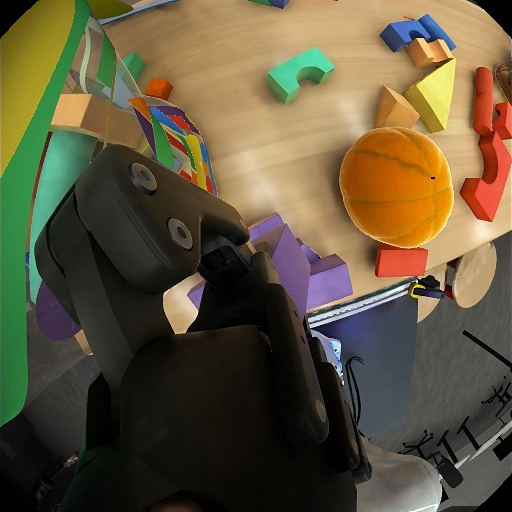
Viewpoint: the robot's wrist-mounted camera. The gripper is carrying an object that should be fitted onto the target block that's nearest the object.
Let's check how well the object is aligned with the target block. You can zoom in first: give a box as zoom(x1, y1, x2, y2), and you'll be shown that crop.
zoom(150, 150, 330, 330)
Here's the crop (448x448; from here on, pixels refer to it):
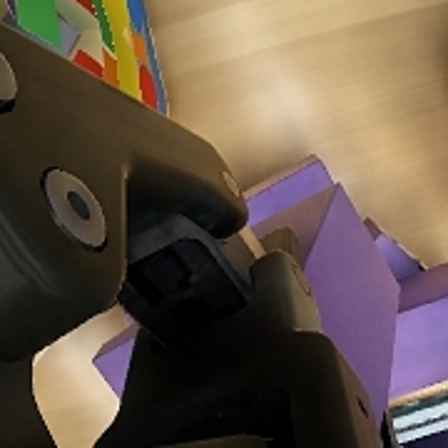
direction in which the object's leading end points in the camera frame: [0.25, -0.43, 0.87]
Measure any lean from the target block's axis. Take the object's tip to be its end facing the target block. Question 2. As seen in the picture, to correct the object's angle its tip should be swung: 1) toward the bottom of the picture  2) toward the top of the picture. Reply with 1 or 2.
1
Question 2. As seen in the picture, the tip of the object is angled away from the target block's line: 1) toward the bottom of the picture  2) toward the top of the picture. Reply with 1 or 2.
2
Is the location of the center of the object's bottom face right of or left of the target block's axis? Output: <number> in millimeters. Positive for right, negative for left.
-0.6
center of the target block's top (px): (266, 236)
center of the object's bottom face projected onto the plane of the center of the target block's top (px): (264, 230)
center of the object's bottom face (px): (262, 285)
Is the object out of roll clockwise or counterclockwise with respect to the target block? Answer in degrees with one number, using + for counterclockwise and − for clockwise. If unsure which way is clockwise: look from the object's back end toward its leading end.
+2
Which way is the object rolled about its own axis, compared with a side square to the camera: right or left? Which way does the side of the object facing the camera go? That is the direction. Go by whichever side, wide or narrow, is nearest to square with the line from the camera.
right
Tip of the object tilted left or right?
Right
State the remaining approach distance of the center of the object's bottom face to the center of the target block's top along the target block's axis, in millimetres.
Hard to tell from nearly end-on: probably 77 to 104 mm. A look from the side would help.
